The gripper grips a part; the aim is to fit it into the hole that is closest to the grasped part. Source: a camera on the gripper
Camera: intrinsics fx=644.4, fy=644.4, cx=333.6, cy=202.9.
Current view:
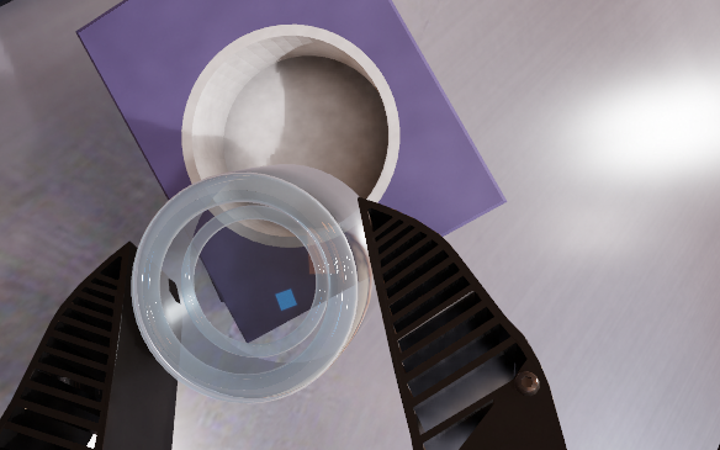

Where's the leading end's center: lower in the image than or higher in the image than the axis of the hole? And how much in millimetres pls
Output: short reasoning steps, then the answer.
Leading end at (285, 263), hole at (288, 136)
Gap along the axis ≈ 2.9 mm
Pushed straight in, it lands at (288, 262)
Its miss has a component of 125.6 px down in the image
Scale that way ≈ 3.93 px/mm
Offset = 125.6 / 3.93 = 32.0 mm
=> 32.0 mm lower
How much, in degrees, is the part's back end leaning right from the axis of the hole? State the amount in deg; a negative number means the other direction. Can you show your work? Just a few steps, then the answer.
Leading end at (285, 263)
30 mm back along its center line: (257, 280)
If it were straight, that would be at (254, 282)
The difference has a component of 2.6 px right
At about 4.76 px/mm, that's 2.6 / 4.76 = 0.5 mm
Its back end leans asin(0.5 / 30) = 1° that way, so its leading end points left
=> +1
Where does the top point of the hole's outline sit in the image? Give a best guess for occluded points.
(287, 35)
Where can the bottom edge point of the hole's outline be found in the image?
(288, 236)
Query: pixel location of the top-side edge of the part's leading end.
(285, 163)
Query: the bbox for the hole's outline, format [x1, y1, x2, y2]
[192, 35, 388, 236]
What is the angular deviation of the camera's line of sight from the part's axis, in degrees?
13
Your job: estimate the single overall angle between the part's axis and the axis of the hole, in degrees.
1
